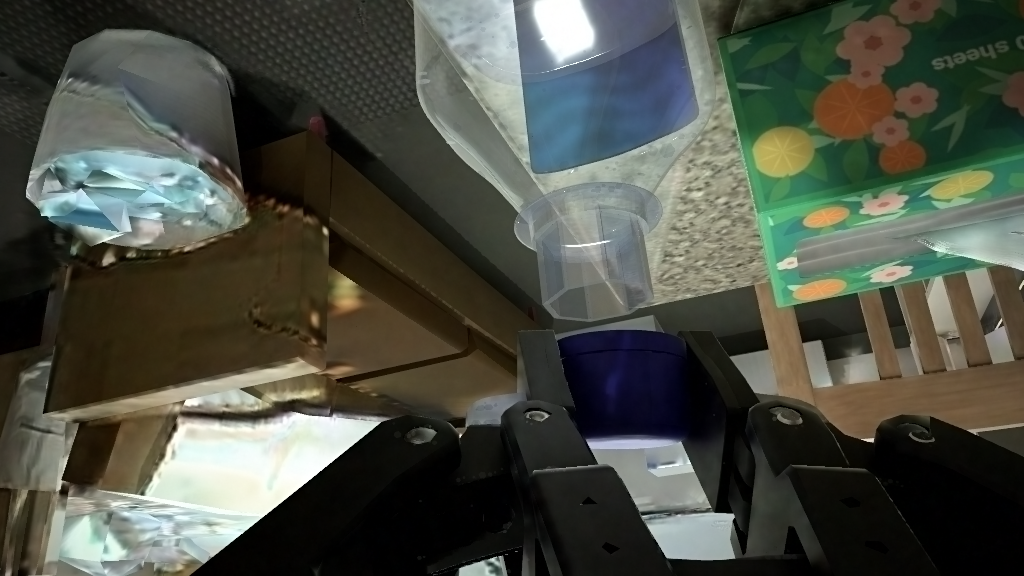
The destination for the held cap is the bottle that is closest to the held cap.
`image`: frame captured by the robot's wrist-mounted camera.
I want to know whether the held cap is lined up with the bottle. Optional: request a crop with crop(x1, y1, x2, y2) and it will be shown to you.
crop(450, 250, 710, 510)
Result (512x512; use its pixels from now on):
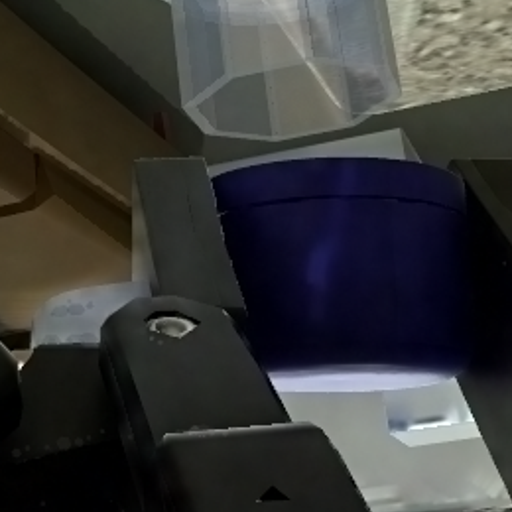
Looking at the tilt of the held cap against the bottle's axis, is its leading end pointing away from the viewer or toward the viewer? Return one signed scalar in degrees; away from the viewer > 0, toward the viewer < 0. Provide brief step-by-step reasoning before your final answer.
If it were straight, the held cap would be seen about 72° from end-on
It's seen about 77° from end-on
Its rear end leans 77 - 72 = 5° away from the viewer, so its leading end points toward the viewer
=> -5
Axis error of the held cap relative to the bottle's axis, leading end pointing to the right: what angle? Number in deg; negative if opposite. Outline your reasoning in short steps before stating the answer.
Leading end at [328, 190]
20 mm back along its center line: [336, 375]
If it were straight, that would be at [354, 371]
The difference has a component of 18.0 px to the left
At about 9.6 px/mm, that's 18.0 / 9.6 = 1.9 mm
Its rear end leans asin(1.9 / 20) = 5° that way, so its leading end points to the right
=> 5
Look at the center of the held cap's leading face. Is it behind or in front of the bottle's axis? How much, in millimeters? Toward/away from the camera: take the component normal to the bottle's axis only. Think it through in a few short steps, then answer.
Leading end at [328, 190], bottle at [292, 101]
Gap along the axis ≈ 7.9 mm
Pushed straight on, it lands at [318, 122]
Its miss has a component of 24.3 px away from the viewer
Scale that way ≈ 3.26 px/mm
Offset = 24.3 / 3.26 = 7.5 mm
=> Behind, 7.5 mm
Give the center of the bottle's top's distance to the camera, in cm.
16.3 cm
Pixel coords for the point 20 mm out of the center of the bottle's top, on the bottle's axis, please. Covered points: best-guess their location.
[317, 282]
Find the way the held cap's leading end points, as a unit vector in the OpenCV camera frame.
[0.00, -0.95, 0.31]
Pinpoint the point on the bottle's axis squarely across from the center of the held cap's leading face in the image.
[302, 171]
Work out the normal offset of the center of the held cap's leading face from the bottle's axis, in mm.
7.8 mm
